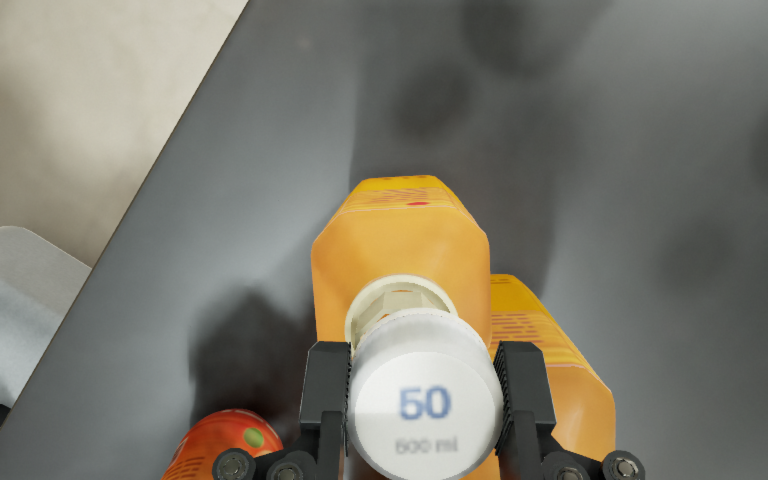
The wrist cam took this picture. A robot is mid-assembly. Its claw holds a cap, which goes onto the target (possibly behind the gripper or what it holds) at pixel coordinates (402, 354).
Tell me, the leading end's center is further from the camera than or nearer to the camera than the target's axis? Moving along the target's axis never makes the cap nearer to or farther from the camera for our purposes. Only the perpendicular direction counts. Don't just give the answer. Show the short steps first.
Leading end at [421, 374], target at [402, 354]
Gap along the axis ≈ 19.2 mm
Pushed straight on, it lands at [418, 345]
Its miss has a component of 8.1 px nearer to the camera
Scale that way ≈ 3.66 px/mm
Offset = 8.1 / 3.66 = 2.2 mm
So: nearer

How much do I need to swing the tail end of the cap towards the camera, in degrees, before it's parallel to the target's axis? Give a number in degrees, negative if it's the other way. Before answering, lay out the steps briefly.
If it were straight, the cap would be seen about 23° from end-on
It's seen about 24° from end-on
Its tail end leans 24 - 23 = 1° further from the camera, so its leading end points nearer to the camera
So: 1
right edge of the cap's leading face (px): [492, 372]
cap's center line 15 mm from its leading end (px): [423, 404]
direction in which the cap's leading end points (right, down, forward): [0.02, -0.19, 0.98]
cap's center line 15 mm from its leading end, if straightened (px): [423, 403]
